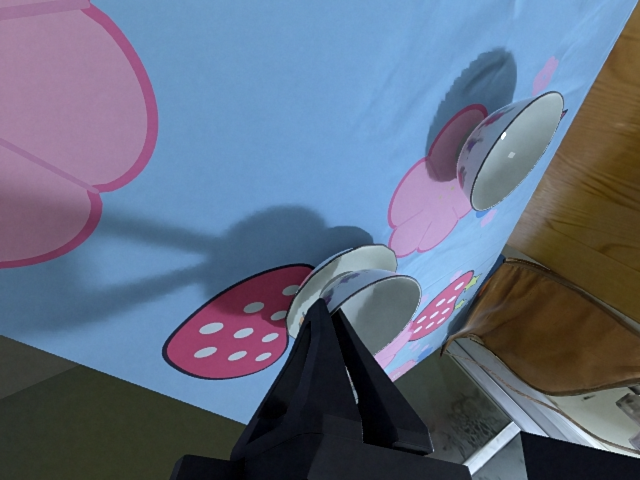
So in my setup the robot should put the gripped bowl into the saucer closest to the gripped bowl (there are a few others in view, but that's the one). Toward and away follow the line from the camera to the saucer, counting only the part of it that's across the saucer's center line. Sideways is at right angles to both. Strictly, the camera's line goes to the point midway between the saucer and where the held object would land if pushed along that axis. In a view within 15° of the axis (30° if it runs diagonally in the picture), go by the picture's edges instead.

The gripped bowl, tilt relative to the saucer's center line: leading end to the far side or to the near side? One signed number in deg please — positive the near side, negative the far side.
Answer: -5.1

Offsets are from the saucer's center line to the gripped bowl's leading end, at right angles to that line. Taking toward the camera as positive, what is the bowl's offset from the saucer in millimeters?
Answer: 24.0 mm

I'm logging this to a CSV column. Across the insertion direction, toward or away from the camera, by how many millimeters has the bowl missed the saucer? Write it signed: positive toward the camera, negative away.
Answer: 24.0
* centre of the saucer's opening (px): (346, 297)
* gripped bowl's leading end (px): (341, 291)
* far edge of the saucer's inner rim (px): (361, 317)
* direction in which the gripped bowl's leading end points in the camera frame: [-0.44, -0.53, 0.73]
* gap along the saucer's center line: 5.1 mm
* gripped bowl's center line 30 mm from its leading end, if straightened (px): (364, 321)
